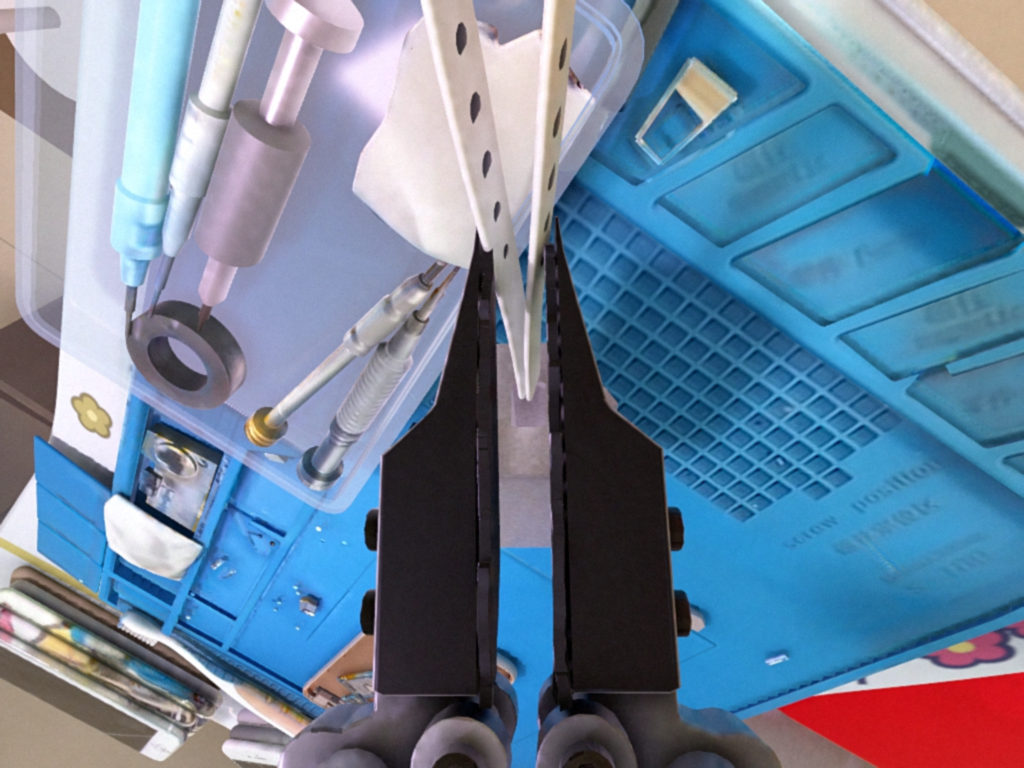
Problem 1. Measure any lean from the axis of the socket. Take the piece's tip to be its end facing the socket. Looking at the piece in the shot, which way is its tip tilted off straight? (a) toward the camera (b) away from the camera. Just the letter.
b
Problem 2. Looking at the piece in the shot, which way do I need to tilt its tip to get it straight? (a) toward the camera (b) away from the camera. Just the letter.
a
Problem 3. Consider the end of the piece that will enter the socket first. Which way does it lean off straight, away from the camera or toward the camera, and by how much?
Away from the camera, 4°
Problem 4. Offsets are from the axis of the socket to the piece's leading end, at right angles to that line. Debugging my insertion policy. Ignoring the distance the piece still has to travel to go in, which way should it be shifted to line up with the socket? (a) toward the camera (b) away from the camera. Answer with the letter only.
a
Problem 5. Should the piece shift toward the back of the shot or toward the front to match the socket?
Toward the front
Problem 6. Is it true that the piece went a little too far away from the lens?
Yes
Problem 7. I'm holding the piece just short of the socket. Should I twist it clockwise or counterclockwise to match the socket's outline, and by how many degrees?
Counterclockwise, 15 degrees.
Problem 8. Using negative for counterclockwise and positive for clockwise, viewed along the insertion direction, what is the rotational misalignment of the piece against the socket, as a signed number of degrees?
+15°
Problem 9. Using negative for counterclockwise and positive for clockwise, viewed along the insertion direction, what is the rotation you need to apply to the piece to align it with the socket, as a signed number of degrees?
-15°
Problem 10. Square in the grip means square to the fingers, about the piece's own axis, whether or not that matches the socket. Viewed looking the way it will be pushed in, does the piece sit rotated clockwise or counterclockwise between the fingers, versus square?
clockwise
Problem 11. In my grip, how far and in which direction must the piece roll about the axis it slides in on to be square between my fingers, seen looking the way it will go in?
16° counterclockwise
